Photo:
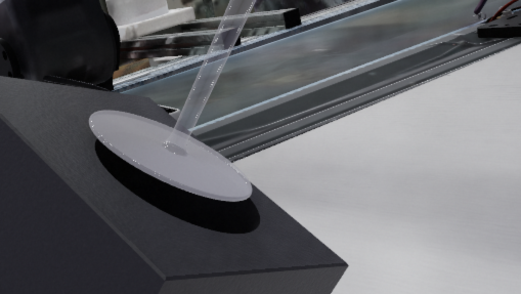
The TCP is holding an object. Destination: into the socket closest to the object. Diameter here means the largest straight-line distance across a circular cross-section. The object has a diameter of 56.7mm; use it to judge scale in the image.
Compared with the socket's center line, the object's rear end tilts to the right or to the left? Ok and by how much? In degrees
1° left
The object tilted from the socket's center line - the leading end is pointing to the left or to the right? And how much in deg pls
1° right
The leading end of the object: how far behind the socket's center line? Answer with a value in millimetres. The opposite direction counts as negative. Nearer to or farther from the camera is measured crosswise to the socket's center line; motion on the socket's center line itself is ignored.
7
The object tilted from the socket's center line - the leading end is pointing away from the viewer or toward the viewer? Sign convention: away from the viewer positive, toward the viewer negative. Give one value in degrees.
-3
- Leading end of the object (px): (170, 156)
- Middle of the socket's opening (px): (179, 180)
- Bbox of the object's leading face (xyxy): [88, 113, 250, 202]
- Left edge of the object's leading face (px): (90, 117)
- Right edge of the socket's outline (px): (260, 222)
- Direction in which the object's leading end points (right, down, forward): [-0.41, 0.82, 0.40]
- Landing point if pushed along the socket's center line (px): (166, 165)
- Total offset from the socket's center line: 9 mm
